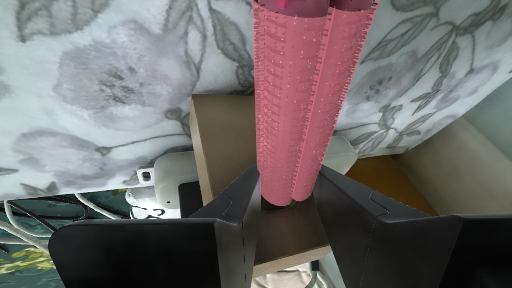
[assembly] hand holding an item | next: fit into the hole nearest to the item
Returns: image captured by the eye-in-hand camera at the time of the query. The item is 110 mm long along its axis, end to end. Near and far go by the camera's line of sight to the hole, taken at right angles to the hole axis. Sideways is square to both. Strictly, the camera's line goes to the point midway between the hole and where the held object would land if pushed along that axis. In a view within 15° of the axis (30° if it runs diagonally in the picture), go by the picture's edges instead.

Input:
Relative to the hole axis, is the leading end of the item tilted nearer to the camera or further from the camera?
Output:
Further
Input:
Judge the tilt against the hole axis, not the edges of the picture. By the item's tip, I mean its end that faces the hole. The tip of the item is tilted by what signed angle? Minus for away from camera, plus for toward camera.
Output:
-12.2°
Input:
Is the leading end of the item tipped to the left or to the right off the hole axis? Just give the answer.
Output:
Right
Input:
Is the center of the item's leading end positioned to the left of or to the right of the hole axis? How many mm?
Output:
Right, 4.9 mm
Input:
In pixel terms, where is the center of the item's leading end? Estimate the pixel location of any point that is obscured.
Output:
(285, 182)
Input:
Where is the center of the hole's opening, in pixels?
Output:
(271, 186)
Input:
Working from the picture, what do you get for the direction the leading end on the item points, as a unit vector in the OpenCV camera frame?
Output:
[0.02, 0.63, 0.78]
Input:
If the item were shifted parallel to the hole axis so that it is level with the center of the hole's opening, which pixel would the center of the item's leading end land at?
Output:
(280, 188)
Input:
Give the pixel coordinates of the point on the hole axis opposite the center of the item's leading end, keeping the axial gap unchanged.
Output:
(274, 179)
